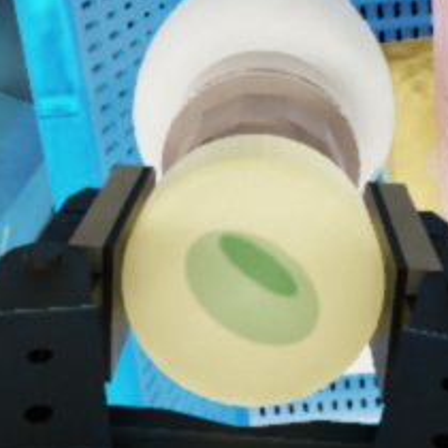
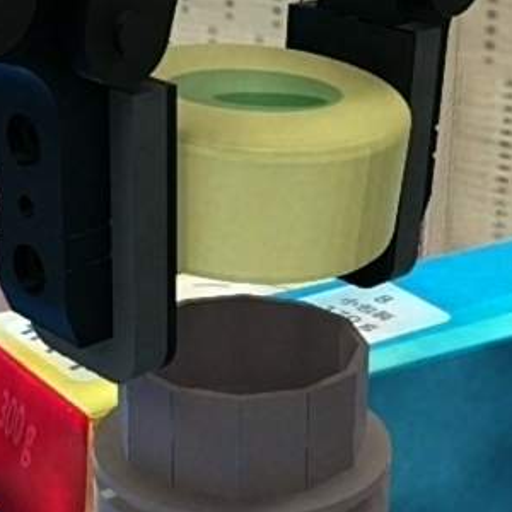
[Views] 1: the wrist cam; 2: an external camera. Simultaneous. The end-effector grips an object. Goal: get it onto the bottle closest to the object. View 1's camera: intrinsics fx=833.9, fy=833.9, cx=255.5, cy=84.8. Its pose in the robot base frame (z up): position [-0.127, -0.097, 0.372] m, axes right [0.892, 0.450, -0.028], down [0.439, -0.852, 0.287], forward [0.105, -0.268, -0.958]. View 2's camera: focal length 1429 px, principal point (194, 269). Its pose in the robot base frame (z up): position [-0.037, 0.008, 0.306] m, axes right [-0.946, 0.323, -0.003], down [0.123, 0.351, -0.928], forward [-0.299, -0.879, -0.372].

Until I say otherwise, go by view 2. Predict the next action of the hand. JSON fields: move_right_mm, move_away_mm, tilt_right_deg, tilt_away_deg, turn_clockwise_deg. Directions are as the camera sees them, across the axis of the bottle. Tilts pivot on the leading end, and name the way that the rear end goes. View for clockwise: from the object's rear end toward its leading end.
{"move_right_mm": 0.3, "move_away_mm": -0.6, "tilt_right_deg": -5, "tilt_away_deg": 5, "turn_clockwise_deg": 0}
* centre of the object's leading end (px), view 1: (255, 245)
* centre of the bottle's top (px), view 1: (259, 199)
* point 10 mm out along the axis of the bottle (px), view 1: (257, 222)
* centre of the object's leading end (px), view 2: (240, 218)
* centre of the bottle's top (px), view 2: (241, 342)
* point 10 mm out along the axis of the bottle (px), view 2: (242, 274)
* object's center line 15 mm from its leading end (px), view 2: (251, 111)
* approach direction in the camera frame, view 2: [0.00, 0.93, 0.37]
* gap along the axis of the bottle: 17.8 mm
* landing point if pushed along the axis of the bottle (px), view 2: (239, 340)
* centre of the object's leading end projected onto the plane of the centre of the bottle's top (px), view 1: (258, 202)
